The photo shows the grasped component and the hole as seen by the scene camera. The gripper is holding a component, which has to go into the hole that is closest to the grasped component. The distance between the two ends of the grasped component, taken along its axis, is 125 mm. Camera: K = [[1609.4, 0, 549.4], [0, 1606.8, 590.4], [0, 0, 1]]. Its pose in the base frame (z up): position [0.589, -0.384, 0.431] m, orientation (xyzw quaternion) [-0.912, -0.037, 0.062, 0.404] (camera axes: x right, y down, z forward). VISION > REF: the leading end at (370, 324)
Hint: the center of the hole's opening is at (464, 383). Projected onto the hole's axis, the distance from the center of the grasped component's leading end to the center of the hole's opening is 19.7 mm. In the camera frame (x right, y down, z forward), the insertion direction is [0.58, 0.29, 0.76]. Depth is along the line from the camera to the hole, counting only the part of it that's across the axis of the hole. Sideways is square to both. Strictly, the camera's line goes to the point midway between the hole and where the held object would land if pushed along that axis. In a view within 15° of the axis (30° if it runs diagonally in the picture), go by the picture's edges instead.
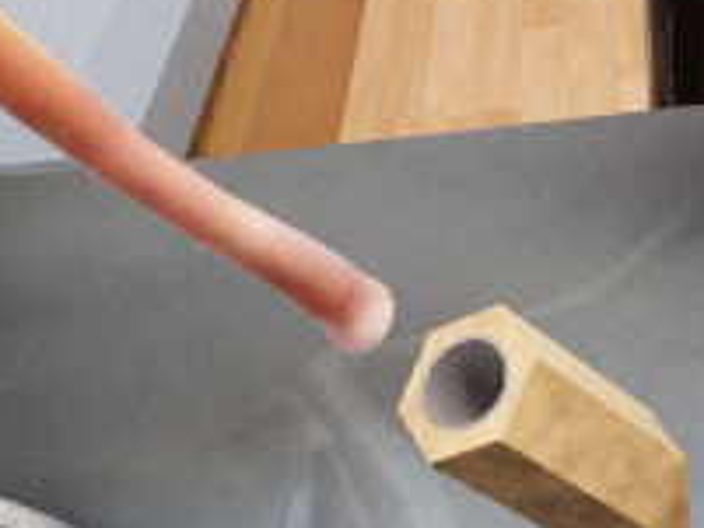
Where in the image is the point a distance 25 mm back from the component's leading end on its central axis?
(224, 220)
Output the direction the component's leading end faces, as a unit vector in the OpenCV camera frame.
[0.62, 0.39, 0.68]
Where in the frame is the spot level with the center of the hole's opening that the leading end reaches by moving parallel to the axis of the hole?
(463, 382)
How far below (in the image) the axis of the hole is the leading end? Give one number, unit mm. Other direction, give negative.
0.0
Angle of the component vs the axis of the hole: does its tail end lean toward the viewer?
no
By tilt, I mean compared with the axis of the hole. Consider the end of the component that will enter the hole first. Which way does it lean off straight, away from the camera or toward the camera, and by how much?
Toward the camera, 7°
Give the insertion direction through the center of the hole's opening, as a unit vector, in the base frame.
[0.46, 0.43, -0.77]
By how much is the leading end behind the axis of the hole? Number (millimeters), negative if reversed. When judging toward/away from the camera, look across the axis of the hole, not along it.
+0.3
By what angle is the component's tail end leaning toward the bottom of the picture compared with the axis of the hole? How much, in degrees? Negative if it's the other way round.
-3
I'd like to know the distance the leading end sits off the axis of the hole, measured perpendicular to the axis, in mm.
0.3
